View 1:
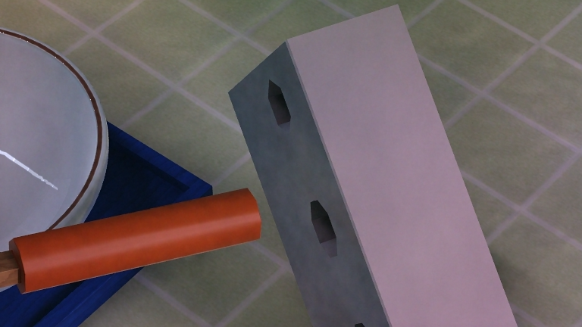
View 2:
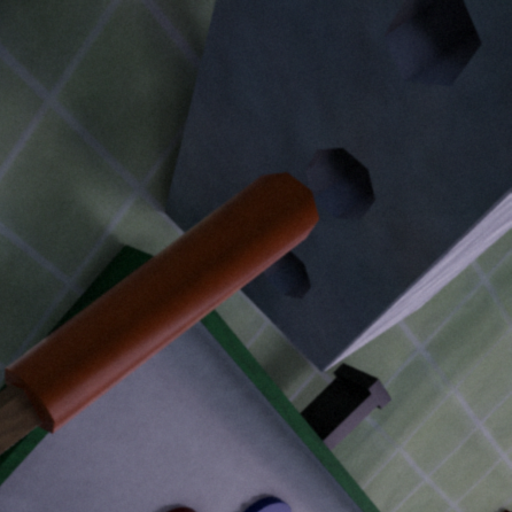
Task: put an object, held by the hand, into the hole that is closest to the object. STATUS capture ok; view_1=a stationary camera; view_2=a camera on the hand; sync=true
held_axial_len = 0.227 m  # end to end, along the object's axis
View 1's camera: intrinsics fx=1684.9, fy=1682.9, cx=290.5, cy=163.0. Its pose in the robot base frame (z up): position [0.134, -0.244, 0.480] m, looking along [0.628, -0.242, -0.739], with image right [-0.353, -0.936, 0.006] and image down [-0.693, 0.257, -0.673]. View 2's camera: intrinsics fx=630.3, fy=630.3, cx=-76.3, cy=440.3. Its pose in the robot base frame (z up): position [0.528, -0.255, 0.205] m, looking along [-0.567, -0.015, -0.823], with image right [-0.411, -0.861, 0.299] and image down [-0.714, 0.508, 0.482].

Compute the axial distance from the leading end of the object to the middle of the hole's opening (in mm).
21 mm

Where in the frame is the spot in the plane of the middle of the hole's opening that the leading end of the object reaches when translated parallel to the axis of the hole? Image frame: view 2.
[362, 153]

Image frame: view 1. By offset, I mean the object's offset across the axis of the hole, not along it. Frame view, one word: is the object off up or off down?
up

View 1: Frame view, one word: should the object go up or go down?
down

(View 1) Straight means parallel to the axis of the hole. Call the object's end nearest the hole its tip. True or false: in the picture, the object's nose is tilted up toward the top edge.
False

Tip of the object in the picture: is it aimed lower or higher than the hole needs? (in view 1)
lower

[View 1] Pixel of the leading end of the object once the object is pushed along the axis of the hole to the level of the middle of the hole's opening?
[311, 193]

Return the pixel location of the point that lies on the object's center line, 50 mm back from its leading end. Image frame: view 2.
[114, 335]

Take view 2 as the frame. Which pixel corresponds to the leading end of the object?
[284, 206]

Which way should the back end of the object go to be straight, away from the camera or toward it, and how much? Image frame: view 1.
Away from the camera, 5 degrees.

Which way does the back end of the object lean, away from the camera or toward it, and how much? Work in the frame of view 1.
Toward the camera, 5 degrees.

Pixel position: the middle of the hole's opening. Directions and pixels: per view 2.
[338, 184]

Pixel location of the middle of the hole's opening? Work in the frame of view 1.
[323, 228]

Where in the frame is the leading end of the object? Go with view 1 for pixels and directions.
[251, 214]

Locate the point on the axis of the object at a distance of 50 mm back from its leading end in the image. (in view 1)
[95, 248]

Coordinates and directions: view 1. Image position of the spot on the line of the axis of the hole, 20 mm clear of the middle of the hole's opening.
[265, 249]

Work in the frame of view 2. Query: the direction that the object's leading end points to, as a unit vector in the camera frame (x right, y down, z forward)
[0.79, -0.60, 0.10]

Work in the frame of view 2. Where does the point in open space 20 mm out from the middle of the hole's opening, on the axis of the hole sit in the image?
[268, 232]

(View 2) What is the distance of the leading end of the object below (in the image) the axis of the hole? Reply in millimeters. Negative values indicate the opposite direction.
-3

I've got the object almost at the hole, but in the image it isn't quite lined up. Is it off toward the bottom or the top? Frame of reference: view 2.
top
